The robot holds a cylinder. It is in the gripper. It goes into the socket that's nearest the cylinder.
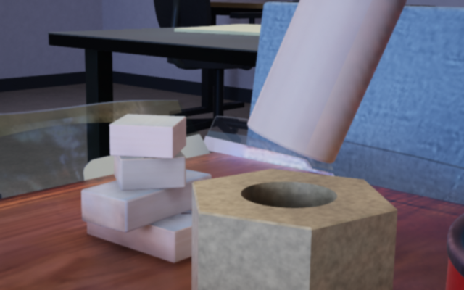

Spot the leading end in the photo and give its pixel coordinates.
(289, 144)
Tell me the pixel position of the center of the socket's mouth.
(288, 194)
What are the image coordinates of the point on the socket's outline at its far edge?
(289, 181)
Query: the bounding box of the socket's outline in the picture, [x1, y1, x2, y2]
[241, 181, 337, 207]
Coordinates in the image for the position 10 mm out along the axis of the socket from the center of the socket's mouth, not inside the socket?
(289, 163)
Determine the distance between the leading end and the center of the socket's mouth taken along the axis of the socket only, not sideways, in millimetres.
16
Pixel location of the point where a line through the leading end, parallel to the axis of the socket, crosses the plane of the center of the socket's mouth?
(288, 193)
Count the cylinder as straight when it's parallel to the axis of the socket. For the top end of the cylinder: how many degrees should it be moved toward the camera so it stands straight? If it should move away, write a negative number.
+5°
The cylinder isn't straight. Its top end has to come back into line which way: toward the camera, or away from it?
toward
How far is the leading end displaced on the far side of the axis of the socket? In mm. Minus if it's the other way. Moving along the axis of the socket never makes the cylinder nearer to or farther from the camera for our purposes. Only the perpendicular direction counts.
0
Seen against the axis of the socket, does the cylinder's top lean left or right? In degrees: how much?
22° right
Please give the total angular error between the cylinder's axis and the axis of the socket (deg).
23
